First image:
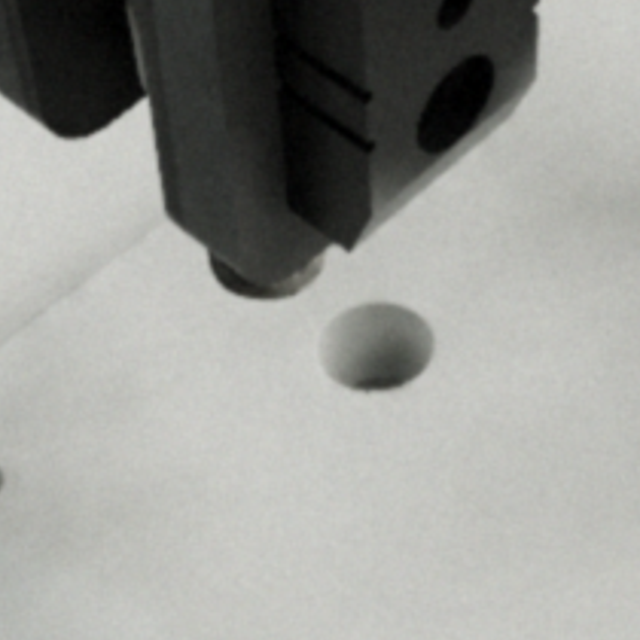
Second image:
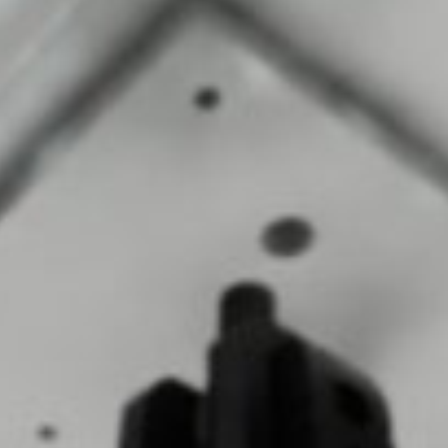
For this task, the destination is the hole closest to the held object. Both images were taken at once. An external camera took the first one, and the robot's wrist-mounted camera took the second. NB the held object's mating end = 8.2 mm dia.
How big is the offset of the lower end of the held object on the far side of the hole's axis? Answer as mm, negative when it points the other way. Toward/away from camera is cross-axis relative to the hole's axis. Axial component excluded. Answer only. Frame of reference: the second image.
-6.9
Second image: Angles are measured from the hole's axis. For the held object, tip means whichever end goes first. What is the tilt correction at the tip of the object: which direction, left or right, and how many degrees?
Left, 5.6°
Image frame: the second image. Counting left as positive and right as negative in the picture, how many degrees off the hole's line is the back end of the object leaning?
5.6°
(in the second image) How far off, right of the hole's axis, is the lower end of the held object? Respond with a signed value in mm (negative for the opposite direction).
-7.7
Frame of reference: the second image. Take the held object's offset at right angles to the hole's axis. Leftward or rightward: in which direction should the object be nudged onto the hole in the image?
Rightward
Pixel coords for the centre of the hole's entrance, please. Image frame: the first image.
(374, 345)
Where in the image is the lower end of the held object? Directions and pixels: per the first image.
(268, 258)
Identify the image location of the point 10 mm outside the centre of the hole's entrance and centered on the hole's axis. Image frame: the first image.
(365, 256)
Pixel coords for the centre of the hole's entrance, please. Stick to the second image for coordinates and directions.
(287, 238)
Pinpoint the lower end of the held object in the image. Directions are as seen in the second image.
(247, 298)
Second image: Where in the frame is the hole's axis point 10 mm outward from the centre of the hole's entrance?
(294, 280)
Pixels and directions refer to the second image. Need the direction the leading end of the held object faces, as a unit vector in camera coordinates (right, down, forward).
[0.00, -0.58, 0.81]
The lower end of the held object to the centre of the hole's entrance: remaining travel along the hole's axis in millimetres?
19.0 mm
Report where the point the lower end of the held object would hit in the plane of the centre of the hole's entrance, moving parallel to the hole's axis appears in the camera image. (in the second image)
(236, 214)
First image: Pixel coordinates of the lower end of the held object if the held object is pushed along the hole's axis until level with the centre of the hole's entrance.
(292, 431)
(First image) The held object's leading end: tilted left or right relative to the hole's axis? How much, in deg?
Left, 0.2°
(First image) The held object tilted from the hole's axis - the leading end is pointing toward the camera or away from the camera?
Away
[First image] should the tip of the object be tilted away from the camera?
no
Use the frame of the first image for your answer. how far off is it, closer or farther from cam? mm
closer, 7.6 mm
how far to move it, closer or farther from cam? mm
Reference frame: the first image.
farther, 7.6 mm
